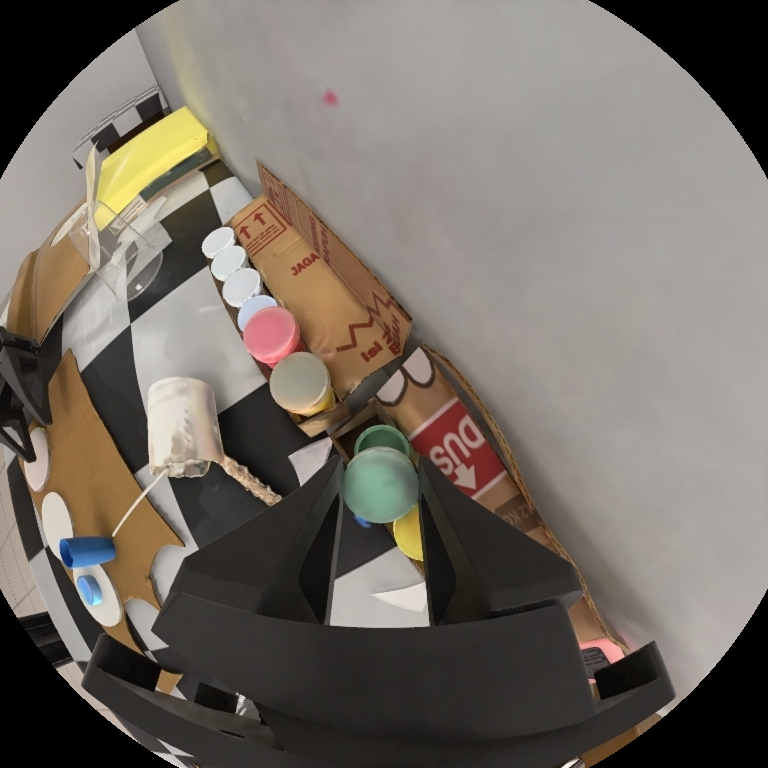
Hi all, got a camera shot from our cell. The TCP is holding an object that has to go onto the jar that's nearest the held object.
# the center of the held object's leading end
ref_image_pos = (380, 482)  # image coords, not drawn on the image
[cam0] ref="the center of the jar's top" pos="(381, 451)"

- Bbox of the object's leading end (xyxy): [344, 446, 417, 515]
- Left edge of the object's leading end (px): (343, 481)
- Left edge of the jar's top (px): (354, 451)
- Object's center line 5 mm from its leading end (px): (380, 485)

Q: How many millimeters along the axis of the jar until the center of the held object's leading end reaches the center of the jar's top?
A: Hard to tell from nearly end-on: about 1 to 16 mm. A side view would help.
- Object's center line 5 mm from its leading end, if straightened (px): (380, 482)
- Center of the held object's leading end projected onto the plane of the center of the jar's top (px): (380, 481)

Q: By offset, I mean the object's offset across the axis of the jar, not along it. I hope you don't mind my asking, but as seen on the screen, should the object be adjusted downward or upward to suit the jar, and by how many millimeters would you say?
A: Upward, 13.5 mm

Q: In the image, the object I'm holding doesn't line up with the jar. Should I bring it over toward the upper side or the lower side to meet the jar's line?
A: upper

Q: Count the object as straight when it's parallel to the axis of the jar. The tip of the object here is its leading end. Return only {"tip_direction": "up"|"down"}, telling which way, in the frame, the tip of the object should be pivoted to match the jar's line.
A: {"tip_direction": "down"}

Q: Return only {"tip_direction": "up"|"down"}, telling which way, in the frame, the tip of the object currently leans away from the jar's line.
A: {"tip_direction": "up"}
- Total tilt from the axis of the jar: 14 degrees
